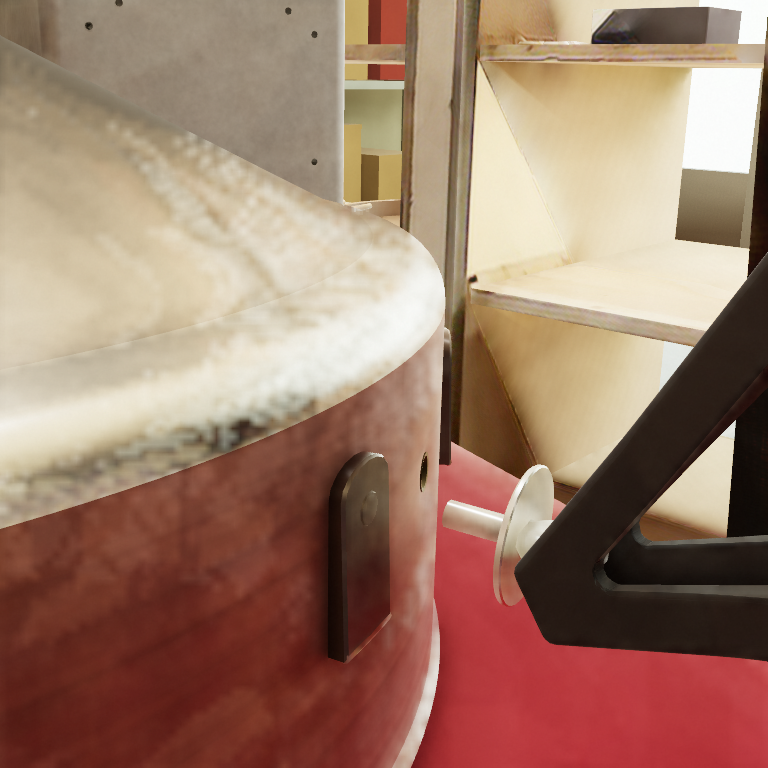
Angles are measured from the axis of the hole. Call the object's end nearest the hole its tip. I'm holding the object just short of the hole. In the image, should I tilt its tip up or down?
Down
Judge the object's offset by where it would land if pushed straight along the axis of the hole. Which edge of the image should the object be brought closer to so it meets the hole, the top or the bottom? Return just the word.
top
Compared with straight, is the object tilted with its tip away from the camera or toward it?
It's tilted with its tip away from the camera.
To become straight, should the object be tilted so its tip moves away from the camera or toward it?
It should be tilted so its tip moves toward the camera.
